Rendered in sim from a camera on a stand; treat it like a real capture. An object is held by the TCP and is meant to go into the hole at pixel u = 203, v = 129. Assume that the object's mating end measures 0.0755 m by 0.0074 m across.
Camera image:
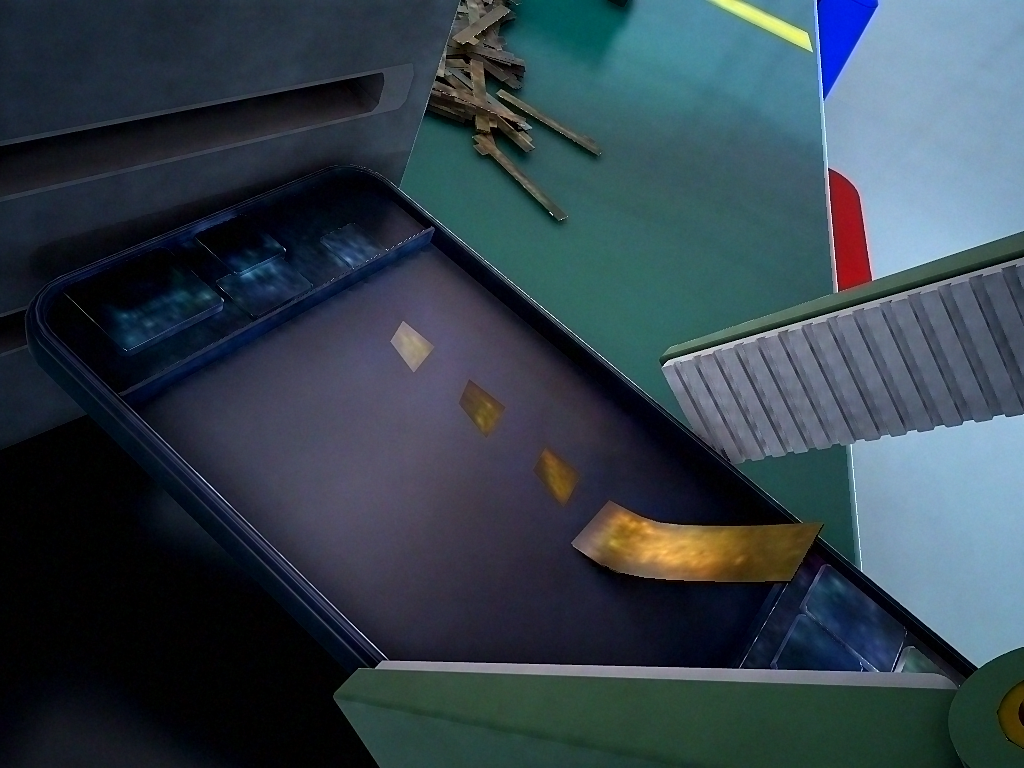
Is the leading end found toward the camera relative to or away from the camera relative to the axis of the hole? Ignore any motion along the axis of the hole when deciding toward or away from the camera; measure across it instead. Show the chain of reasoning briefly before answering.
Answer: Leading end at [205, 226], hole at [203, 129]
Gap along the axis ≈ 3.7 mm
Pushed straight in, it lands at [193, 212]
Its miss has a component of 57.7 px away from the camera
Scale that way ≈ 4.01 px/mm
Offset = 57.7 / 4.01 = 14.4 mm
=> away

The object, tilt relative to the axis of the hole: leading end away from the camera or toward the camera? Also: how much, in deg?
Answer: toward, 4°

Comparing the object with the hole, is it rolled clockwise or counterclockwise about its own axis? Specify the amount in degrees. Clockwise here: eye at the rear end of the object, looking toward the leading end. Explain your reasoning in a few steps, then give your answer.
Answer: Across its leading end, its midline runs from [25, 301] to [338, 170]
Matched to the hole, that would run from [25, 301] to [338, 170]
So it's rolled about 0°
=> 0°

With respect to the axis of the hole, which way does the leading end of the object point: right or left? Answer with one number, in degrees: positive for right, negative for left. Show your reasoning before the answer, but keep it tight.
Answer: Leading end at [205, 226]
50 mm back along its center line: [410, 408]
If it were straight, that would be at [383, 425]
The difference has a component of 30.4 px right
At about 6.19 px/mm, that's 30.4 / 6.19 = 4.9 mm
Its rear end leans asin(4.9 / 50) = 6° that way, so its leading end points left
=> -6
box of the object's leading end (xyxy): [24, 156, 342, 317]
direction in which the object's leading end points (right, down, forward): [-0.75, -0.64, 0.19]
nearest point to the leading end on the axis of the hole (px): [216, 143]
